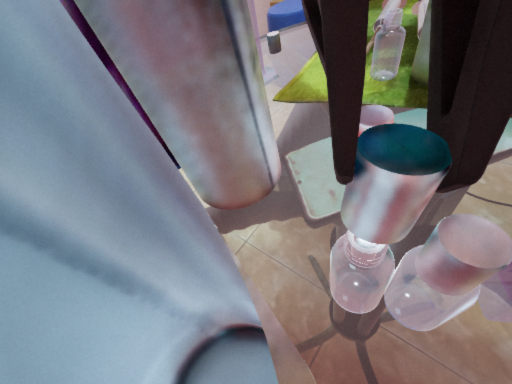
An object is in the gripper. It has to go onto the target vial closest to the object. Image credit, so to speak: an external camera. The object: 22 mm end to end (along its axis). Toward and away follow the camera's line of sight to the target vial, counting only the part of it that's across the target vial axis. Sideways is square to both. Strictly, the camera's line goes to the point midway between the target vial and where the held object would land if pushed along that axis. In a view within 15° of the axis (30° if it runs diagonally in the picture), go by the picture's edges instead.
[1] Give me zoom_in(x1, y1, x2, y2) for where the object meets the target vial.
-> zoom_in(260, 150, 490, 380)
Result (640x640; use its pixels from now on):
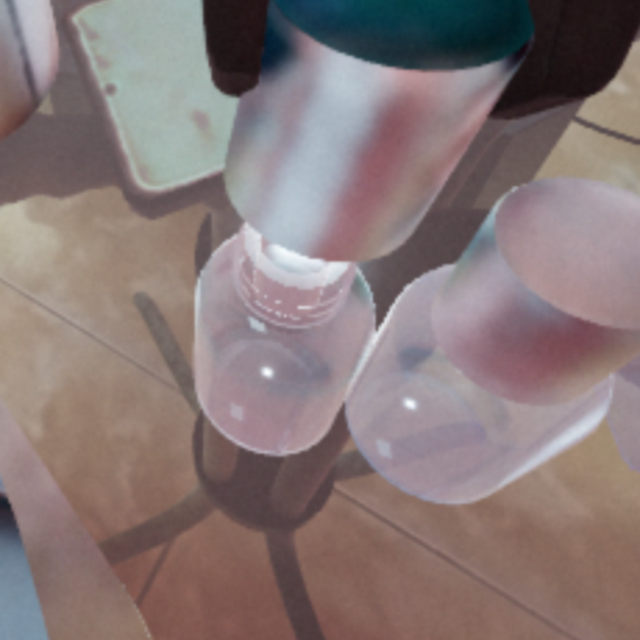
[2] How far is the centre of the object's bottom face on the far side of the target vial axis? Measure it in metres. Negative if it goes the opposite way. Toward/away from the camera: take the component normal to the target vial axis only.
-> -0.0064
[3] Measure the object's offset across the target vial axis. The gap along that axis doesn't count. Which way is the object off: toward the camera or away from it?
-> Toward the camera, 6.4 mm.
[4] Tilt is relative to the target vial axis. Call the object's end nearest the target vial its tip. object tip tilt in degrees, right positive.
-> -4.7
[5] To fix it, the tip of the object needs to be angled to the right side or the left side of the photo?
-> It needs to be angled to the right side.
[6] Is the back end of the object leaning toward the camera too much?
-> No
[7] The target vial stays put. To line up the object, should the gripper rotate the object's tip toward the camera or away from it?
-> Rotate the tip 5.5° away from the camera.
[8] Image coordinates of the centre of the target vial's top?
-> [296, 242]
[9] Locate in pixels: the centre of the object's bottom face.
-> [318, 183]
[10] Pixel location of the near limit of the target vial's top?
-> [285, 287]
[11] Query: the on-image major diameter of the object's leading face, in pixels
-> 202 px
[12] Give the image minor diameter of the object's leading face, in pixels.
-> 137 px
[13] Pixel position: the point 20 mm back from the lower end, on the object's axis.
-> [388, 10]
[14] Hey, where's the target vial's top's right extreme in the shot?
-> [353, 258]
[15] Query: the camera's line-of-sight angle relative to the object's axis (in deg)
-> 41.0°
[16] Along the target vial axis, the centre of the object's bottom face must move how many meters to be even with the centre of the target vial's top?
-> 0.0221 m
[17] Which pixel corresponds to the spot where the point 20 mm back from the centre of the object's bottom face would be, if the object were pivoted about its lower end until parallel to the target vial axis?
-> [358, 23]
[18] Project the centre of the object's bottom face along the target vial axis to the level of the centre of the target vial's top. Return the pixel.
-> [291, 290]
